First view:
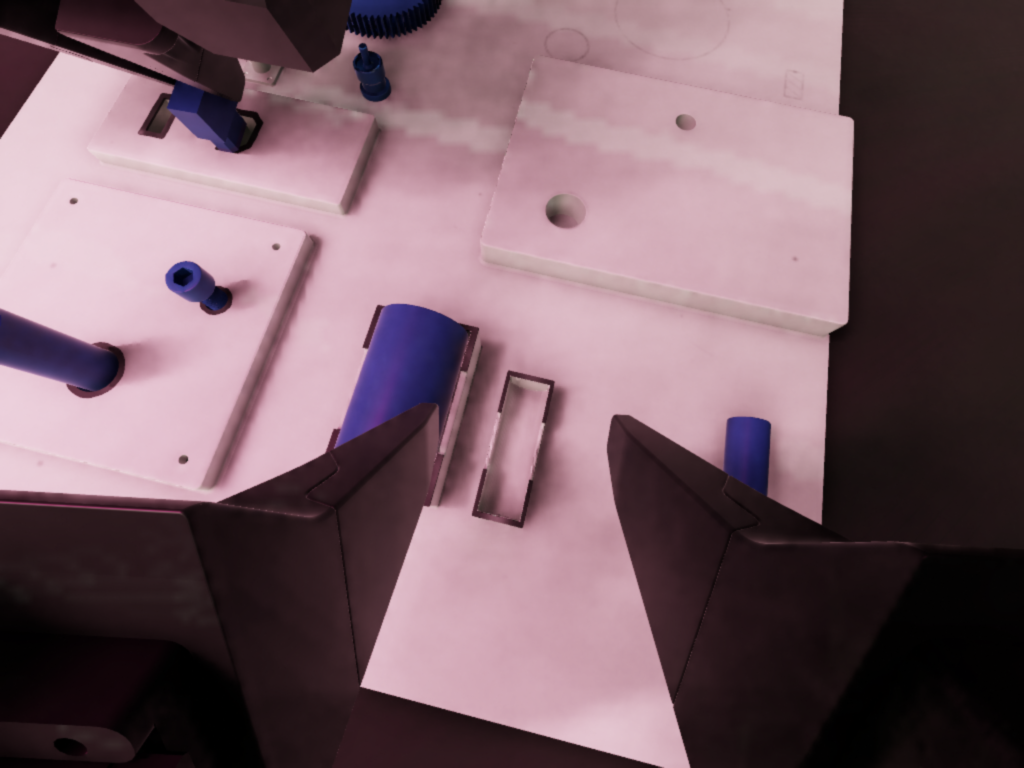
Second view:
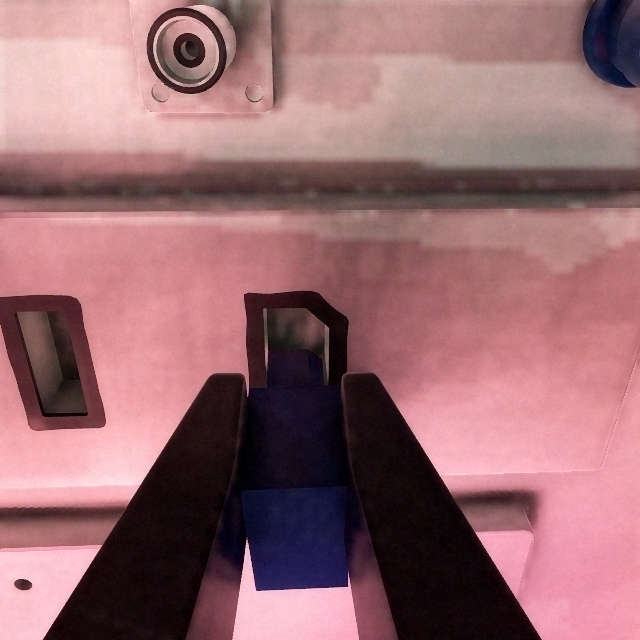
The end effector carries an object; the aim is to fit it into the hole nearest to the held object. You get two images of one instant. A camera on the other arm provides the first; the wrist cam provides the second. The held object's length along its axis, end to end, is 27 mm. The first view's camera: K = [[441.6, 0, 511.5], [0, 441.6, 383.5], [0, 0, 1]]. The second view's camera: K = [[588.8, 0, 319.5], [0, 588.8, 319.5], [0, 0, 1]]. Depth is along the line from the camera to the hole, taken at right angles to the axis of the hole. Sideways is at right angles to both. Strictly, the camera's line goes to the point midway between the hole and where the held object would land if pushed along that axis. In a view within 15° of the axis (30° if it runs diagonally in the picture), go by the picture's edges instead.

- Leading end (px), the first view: (234, 135)
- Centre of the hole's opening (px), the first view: (241, 131)
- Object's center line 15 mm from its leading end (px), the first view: (210, 109)
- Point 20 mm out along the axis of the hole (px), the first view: (212, 91)
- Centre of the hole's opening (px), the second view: (297, 360)
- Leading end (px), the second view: (297, 390)
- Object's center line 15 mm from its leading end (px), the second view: (297, 467)
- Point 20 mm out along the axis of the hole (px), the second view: (299, 446)
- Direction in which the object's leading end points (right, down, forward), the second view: [-0.04, -0.60, 0.80]
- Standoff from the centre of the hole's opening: 2.1 mm
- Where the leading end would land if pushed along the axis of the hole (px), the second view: (297, 382)
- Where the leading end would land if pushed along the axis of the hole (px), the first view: (237, 139)
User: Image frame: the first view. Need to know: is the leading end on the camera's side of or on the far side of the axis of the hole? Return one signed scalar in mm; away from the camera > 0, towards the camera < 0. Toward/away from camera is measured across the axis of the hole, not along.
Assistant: -2.8
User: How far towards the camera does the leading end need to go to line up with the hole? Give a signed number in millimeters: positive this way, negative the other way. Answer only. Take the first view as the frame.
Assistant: -2.8
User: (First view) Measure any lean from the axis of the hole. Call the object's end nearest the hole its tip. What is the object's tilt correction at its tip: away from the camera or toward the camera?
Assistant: The tip needs 4° toward the camera.
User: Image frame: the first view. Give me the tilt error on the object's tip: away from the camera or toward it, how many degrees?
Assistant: Away from the camera, 4°
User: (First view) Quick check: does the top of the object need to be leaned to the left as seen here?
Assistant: No.
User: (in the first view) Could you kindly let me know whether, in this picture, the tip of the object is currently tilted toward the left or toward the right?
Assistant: The tip is tilted toward the right.
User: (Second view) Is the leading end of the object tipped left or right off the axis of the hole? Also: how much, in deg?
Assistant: Right, 1°
